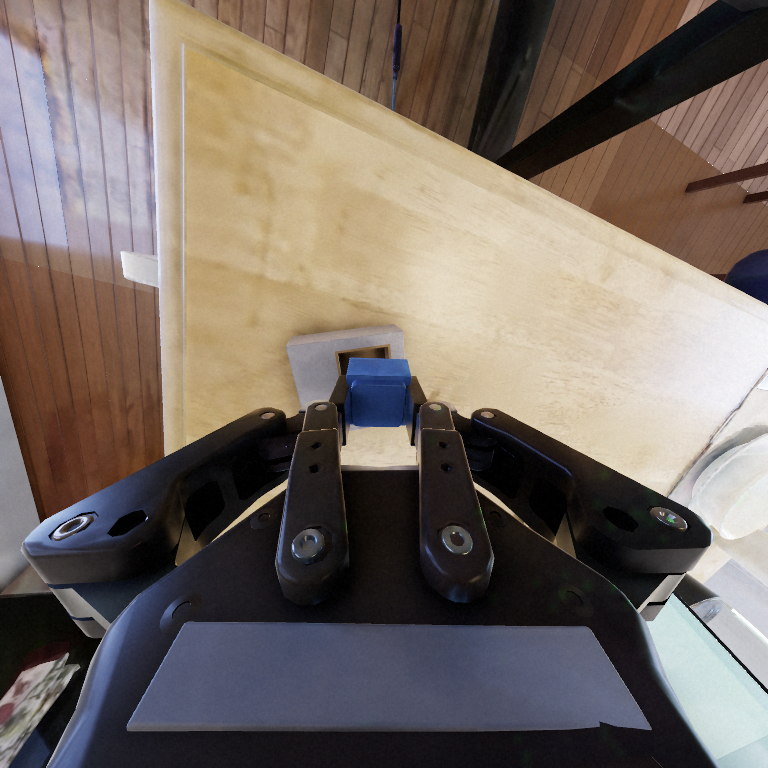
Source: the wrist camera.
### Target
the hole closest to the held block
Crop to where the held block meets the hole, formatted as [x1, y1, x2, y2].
[300, 310, 420, 430]
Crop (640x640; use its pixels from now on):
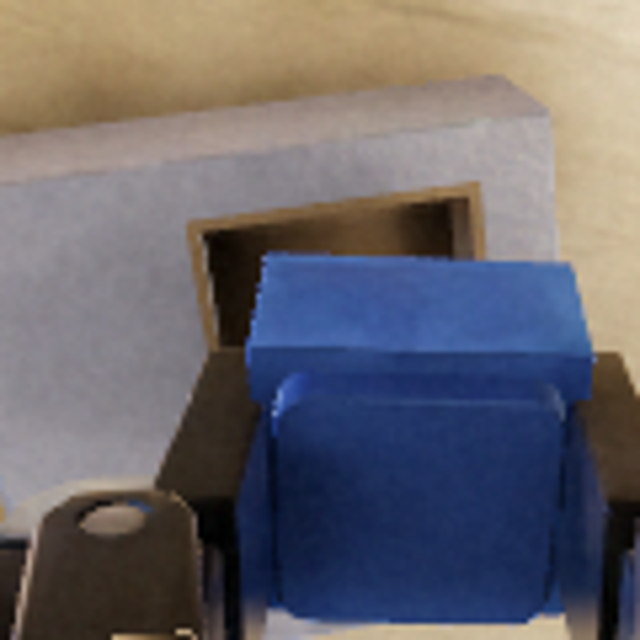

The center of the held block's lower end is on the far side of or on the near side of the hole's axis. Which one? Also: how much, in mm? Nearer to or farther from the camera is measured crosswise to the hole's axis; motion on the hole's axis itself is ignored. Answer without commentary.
Near side, 2.1 mm

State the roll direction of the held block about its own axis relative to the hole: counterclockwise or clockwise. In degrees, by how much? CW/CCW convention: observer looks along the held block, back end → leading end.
Clockwise, 7°

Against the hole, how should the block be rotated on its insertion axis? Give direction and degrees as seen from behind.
Anticlockwise 7°

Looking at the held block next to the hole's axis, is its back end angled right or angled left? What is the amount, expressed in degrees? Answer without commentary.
Left, 12°

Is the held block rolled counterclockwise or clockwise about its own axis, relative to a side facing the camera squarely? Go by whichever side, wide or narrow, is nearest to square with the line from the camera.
Clockwise

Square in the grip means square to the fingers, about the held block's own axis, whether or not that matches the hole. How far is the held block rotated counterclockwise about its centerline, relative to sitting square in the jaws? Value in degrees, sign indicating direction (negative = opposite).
-2

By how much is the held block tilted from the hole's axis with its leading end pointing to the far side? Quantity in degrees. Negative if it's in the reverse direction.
-5

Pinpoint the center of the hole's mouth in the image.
[352, 339]

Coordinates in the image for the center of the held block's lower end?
[415, 388]

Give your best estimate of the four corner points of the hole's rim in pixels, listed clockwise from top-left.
[199, 232], [469, 194], [489, 435], [241, 476]

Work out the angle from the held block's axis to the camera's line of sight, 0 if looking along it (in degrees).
32°

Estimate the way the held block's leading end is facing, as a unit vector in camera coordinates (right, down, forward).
[-0.02, -0.53, 0.85]

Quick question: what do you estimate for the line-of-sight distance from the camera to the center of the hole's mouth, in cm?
16.8 cm

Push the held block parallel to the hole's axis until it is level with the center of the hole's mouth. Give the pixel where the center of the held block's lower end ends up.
[380, 311]
